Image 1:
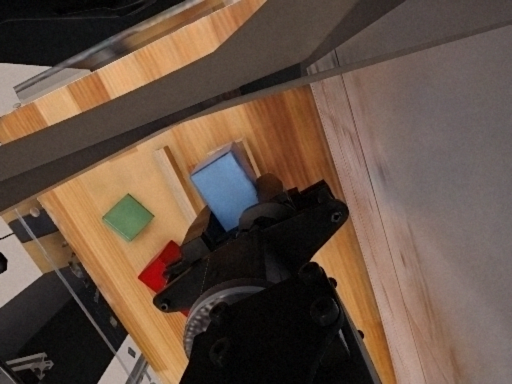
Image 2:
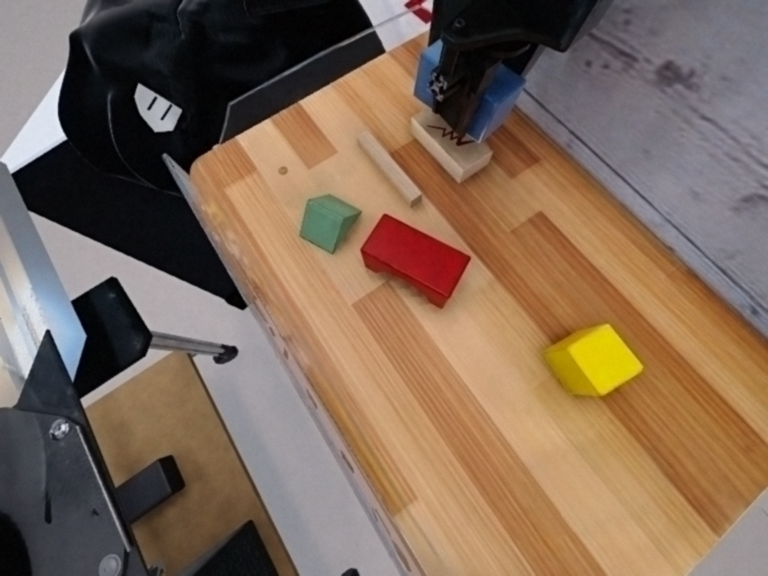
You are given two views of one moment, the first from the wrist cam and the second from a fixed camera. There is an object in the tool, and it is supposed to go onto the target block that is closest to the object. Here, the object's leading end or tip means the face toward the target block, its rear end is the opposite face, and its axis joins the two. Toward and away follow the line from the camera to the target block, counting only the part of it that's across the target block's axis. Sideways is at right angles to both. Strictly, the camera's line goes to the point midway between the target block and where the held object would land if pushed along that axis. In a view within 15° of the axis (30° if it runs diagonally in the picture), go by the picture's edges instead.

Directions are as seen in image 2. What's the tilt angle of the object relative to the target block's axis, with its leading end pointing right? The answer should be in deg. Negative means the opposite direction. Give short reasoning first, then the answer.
Leading end at x=458, y=108
10 mm back along its center line: x=462, y=94
If it were straight, that would be at x=461, y=95
The difference has a component of 0.7 px right
At about 1.56 px/mm, that's 0.7 / 1.56 = 0.4 mm
Its rear end leans asin(0.4 / 10) = 2° that way, so its leading end points left
Final answer: -2

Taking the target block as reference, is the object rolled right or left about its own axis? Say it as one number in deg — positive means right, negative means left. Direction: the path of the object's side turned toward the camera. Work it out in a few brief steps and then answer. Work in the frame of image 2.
Across its leading end, its midline runs from x=426, y=85 to x=493, y=132
Matched to the target block, that would run from x=430, y=82 to x=488, y=136
So it's rolled about 9° right
Final answer: +9

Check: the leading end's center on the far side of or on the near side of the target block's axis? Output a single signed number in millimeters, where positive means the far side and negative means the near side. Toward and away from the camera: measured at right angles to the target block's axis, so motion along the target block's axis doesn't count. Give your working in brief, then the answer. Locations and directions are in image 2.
Image 2: leading end at x=458, y=108, target block at x=451, y=133
Image 1: leading end at x=239, y=189, target block at x=240, y=184
Let g be the gap along the axis, d the offset away from image 2's camera, and s the offset to the right in image 2
s ≈ 0.9 mm
In image 2 it looks 15.3 mm out along the axis: 0.69 g + 0.72 d = 15.3
In image 1 it looks 3.6 mm out along the axis: 0.36 g - 0.93 d + 0.07 s = 3.6
Solving: g = 18.6 mm, d = 3.4 mm
Final answer: +3.4

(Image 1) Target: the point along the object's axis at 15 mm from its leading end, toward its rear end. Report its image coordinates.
x=237, y=196

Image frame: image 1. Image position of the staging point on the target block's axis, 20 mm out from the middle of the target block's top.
x=235, y=193

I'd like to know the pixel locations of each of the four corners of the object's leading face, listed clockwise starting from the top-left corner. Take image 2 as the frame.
x=411, y=95, x=440, y=75, x=507, y=121, x=479, y=145

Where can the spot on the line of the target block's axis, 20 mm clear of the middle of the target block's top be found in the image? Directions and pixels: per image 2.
x=456, y=110

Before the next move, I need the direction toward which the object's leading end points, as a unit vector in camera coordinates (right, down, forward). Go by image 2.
[-0.03, 0.35, 0.94]

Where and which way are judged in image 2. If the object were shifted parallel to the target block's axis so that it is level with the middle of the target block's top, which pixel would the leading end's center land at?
x=453, y=129

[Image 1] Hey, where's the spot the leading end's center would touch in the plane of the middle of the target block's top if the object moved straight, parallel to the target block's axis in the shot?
x=243, y=180

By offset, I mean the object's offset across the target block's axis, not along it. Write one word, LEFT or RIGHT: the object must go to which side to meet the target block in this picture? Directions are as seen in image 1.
LEFT
